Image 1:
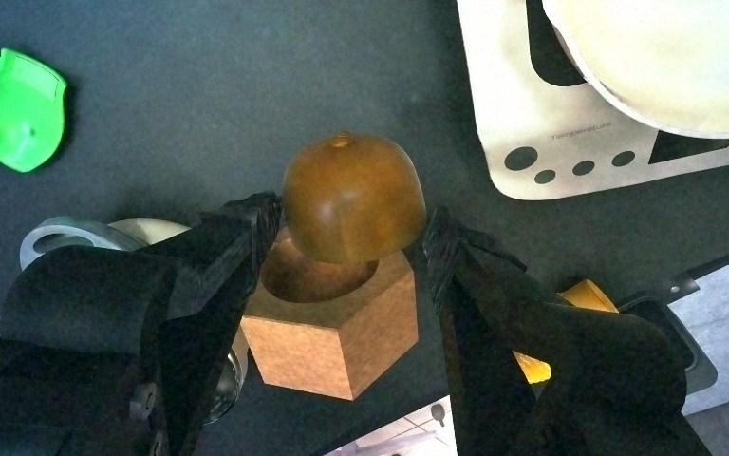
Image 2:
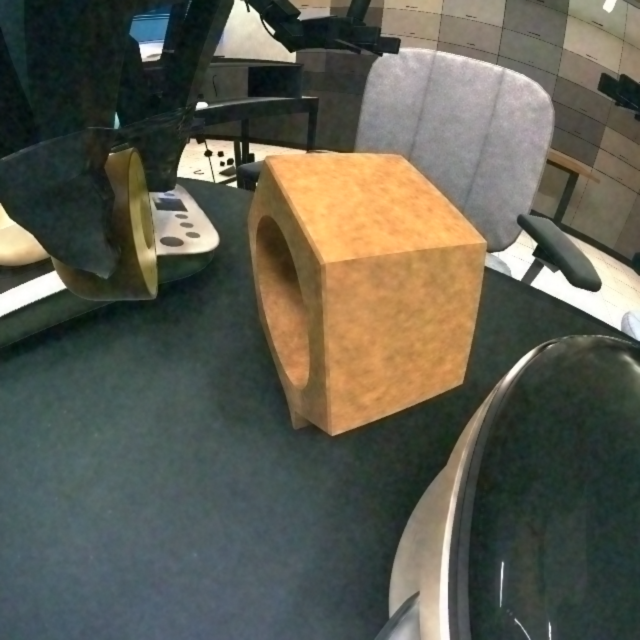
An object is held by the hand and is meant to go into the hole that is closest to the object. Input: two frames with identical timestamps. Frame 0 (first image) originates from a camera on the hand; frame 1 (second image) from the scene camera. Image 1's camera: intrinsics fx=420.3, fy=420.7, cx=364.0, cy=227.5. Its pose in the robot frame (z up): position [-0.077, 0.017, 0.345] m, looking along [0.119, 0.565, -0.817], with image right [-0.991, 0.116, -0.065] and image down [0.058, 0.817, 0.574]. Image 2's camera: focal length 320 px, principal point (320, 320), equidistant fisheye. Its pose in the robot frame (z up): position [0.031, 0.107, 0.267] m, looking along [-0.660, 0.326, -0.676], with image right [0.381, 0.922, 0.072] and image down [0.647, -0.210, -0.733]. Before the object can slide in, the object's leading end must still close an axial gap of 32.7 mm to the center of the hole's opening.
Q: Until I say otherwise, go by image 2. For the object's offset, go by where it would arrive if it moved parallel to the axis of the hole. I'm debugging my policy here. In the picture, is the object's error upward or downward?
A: Upward
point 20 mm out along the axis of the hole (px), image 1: (311, 222)
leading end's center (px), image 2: (148, 221)
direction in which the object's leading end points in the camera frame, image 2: [0.92, -0.20, 0.34]
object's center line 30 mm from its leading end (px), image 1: (344, 139)
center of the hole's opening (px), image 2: (277, 302)
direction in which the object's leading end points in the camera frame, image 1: [0.12, 0.81, 0.58]
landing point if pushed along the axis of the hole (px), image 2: (256, 203)
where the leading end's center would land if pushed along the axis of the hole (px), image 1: (368, 294)

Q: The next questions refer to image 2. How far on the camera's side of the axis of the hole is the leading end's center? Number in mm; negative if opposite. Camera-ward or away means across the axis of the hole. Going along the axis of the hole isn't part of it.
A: -8

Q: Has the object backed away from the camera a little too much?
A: Yes
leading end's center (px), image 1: (357, 222)
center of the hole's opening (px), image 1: (319, 261)
